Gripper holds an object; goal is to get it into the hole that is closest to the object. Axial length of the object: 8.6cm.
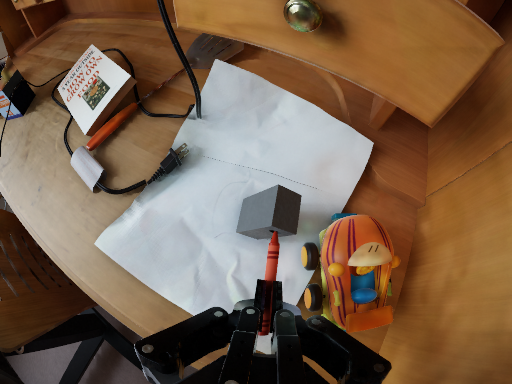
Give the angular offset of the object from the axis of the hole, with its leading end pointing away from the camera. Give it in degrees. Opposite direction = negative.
-2
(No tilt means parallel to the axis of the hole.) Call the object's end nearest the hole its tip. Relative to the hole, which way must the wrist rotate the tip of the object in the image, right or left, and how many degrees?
Right, 4 degrees
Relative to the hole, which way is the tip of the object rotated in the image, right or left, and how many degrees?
Left, 4 degrees
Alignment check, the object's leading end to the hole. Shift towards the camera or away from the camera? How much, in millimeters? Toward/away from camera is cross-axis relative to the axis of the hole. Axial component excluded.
Can't tell exactly from this view: probably between 6 mm away and 21 mm away. A closer look or another angle would help.
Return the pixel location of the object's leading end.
(275,231)
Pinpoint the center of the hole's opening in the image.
(275,232)
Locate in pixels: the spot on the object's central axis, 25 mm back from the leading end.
(272,261)
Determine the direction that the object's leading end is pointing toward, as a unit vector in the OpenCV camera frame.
[0.12, -0.93, 0.35]
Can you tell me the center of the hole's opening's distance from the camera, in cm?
20.3 cm
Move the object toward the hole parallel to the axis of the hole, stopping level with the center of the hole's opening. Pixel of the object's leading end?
(276,229)
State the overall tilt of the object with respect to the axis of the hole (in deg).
4
